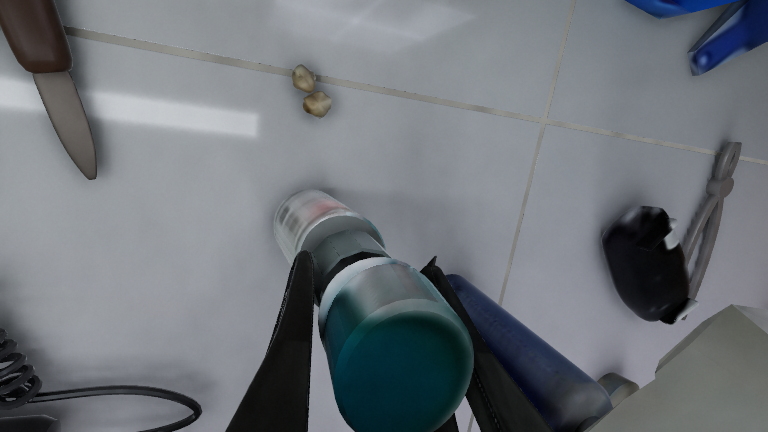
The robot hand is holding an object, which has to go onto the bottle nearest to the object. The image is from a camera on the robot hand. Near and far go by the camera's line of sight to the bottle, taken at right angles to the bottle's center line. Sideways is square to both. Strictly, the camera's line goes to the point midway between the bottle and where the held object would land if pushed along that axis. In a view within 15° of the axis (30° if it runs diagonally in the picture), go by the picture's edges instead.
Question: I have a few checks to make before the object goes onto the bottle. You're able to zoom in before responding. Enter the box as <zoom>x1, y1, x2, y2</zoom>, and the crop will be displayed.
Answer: <zoom>270, 172, 530, 432</zoom>
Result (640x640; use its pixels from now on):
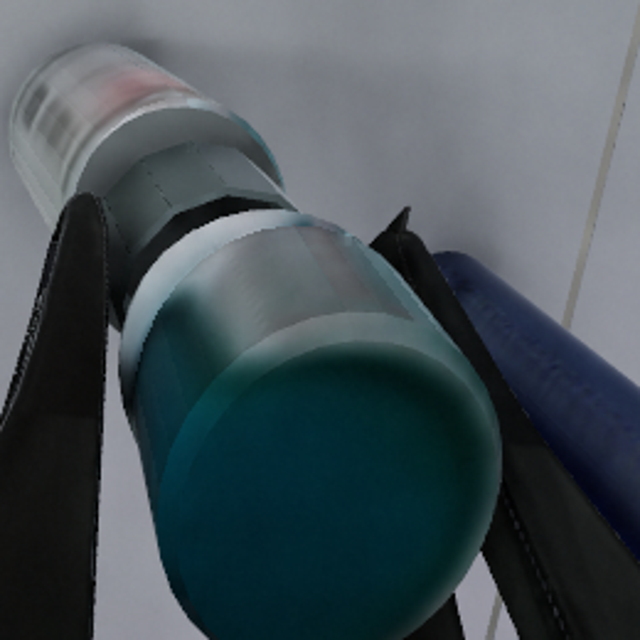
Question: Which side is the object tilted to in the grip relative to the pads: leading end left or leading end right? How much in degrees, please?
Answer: Right, 2°
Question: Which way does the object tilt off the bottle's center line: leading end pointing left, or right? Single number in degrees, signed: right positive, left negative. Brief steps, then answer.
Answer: Leading end at (266, 375)
20 mm back along its center line: (309, 495)
If it were straight, that would be at (333, 486)
The difference has a component of 25.4 px left
At about 10.39 px/mm, that's 25.4 / 10.39 = 2.4 mm
Its rear end leans asin(2.4 / 20) = 7° that way, so its leading end points right
=> 7
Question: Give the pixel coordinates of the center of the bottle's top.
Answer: (226, 290)
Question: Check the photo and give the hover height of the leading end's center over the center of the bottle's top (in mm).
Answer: 19.5 mm
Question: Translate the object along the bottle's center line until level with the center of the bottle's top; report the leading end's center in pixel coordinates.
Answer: (221, 298)
